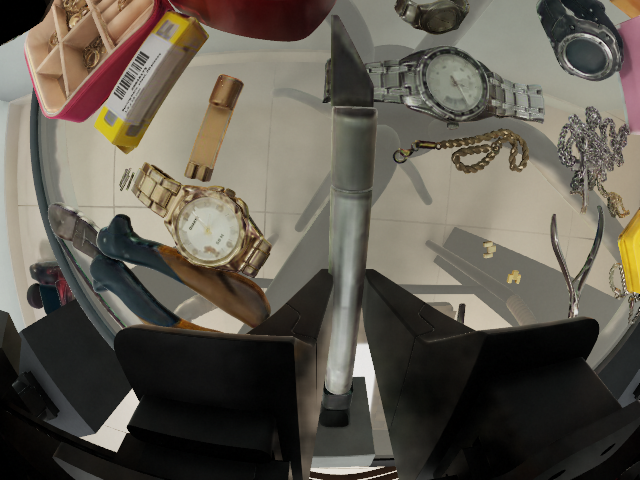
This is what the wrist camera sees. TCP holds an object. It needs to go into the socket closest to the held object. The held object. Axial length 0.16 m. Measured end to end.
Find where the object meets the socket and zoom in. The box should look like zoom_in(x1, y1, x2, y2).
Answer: zoom_in(280, 340, 400, 460)
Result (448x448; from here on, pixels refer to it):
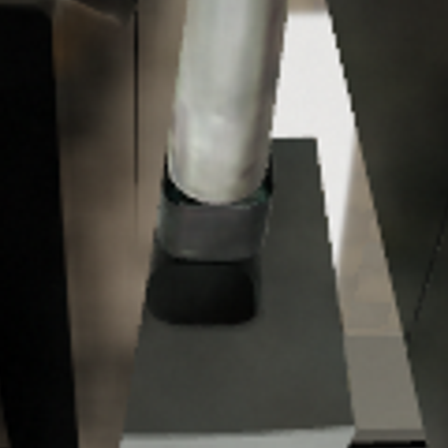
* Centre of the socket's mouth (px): x=203, y=279
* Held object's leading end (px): x=211, y=223
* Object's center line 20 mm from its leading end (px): x=219, y=139
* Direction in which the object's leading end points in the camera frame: [-0.01, 0.89, 0.46]
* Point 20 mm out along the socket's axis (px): x=211, y=213
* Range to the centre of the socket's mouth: 18.2 cm
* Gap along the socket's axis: 21.0 mm
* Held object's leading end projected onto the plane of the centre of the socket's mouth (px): x=203, y=291
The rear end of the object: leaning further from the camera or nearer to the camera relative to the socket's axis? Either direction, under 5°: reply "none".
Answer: none
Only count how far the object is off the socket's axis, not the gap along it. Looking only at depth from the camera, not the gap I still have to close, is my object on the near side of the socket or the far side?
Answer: It's on the near side.
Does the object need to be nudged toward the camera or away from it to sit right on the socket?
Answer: Away from it
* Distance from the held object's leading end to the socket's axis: 2.3 mm
